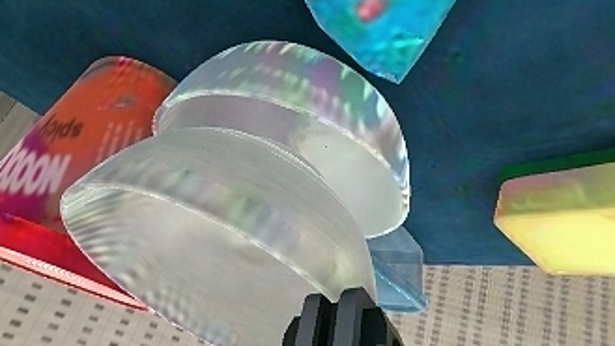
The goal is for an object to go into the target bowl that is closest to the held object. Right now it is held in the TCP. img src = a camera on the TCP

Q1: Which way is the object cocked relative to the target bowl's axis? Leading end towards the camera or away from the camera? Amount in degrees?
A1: away, 11°
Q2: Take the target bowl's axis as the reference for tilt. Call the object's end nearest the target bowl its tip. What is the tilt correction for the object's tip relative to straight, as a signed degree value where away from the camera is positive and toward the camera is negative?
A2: -11°
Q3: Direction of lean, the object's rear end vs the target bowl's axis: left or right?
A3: left
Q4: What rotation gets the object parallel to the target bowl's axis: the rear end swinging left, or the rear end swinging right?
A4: right
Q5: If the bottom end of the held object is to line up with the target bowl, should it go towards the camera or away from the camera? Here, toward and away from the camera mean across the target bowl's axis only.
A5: away
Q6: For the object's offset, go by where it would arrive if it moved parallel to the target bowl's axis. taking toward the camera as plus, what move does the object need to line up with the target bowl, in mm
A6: -10.9 mm
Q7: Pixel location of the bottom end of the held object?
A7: (275, 185)
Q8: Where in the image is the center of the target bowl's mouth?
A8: (276, 180)
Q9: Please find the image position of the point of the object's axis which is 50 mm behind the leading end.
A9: (215, 283)
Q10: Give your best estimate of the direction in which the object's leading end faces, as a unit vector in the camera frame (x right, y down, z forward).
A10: [0.40, -0.71, 0.58]
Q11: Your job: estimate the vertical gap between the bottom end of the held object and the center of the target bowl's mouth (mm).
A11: 7.3 mm
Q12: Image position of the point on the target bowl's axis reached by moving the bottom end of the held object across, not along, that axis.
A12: (271, 194)
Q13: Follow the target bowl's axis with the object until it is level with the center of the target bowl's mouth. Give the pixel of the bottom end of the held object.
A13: (280, 171)
